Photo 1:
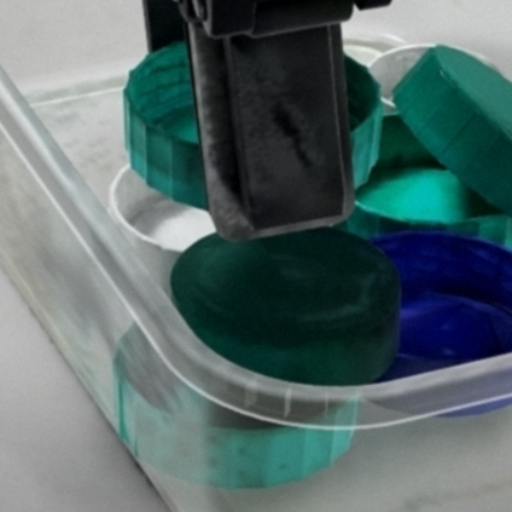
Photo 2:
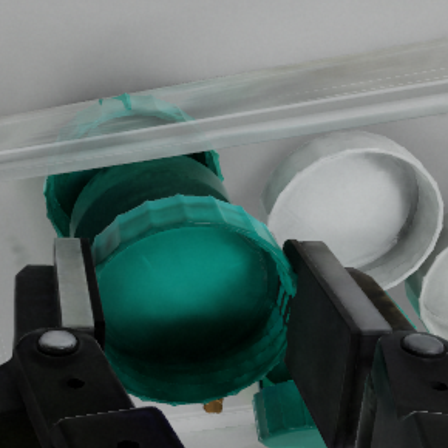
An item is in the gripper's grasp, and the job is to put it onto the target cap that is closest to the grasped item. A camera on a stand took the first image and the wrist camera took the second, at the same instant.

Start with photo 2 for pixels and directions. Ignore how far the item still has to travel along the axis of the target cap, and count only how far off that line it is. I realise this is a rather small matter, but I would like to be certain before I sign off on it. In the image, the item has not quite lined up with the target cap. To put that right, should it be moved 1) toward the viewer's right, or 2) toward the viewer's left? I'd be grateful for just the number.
2
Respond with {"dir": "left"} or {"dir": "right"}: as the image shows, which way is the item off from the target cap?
{"dir": "right"}
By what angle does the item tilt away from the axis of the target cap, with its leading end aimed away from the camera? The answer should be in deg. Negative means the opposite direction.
-1
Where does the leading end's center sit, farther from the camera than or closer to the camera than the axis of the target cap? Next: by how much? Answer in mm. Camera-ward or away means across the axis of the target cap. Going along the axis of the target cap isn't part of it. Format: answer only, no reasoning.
6 mm closer
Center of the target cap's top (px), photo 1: [285, 279]
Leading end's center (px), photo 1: [251, 157]
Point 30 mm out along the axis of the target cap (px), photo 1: [292, 119]
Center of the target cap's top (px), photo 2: [157, 251]
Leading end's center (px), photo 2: [179, 283]
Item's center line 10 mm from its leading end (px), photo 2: [187, 312]
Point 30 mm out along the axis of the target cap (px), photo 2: [176, 330]
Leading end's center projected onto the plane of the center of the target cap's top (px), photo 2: [164, 226]
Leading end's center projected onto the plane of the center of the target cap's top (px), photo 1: [247, 280]
